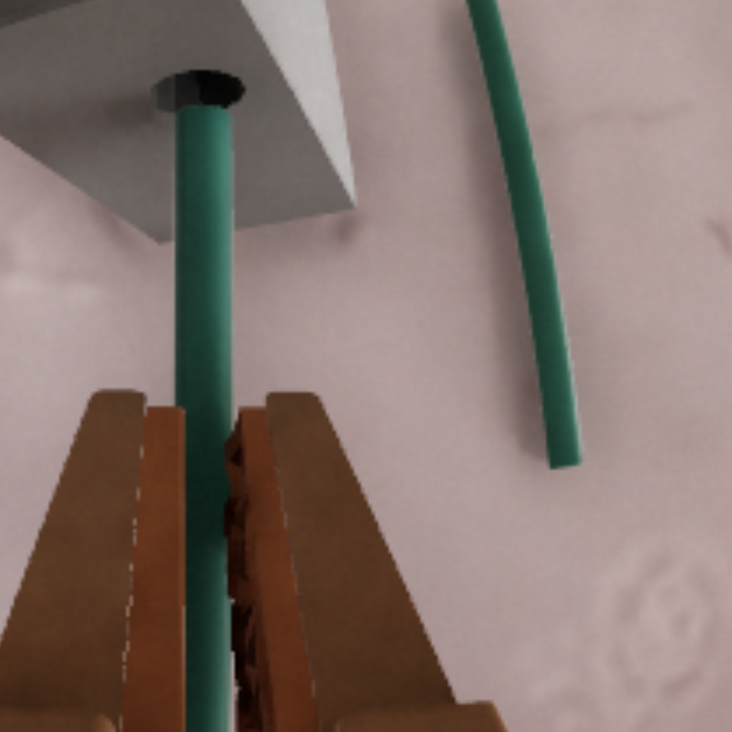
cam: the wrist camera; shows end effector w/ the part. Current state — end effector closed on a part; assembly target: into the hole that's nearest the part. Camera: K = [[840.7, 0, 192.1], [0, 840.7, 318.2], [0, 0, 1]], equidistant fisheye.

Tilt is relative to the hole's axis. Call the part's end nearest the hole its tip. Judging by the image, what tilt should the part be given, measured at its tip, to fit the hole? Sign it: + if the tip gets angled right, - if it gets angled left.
-5°
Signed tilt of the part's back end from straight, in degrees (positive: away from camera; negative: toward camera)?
+8°
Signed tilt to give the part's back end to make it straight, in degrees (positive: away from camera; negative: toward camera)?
-8°
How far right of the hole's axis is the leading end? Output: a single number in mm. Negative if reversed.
0
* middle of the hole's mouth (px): [196, 93]
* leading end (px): [203, 112]
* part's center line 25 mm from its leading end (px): [202, 400]
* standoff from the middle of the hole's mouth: 2 mm
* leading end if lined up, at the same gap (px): [198, 112]
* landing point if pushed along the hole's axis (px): [201, 93]
